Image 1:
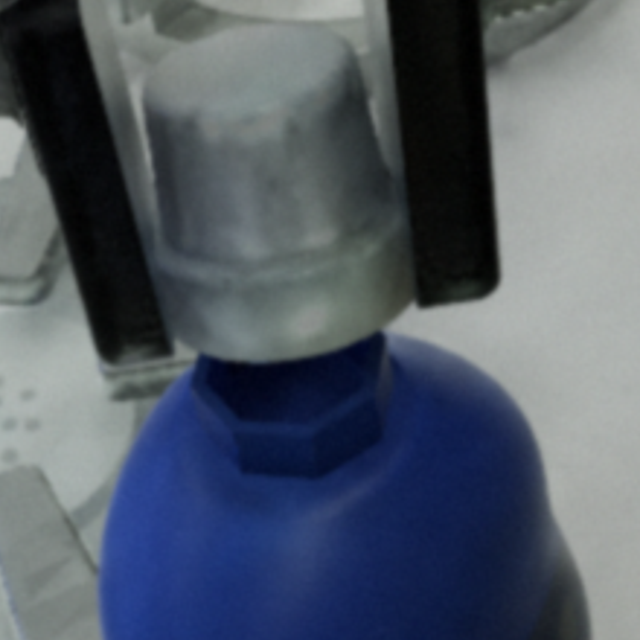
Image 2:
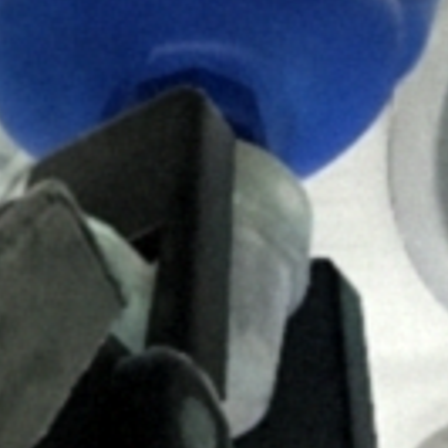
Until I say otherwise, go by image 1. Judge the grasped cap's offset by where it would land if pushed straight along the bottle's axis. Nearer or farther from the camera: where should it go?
farther
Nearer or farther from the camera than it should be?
nearer
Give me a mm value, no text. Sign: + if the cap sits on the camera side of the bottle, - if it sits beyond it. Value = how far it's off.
1
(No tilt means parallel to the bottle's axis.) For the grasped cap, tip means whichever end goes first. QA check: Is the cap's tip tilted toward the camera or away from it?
The tip is tilted 14° toward the camera.
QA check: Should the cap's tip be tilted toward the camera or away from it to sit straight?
The tip should be tilted 14° away from the camera.
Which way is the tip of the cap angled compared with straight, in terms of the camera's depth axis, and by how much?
Toward the camera, 14°
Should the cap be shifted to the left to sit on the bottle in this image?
Yes
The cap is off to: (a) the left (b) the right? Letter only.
b
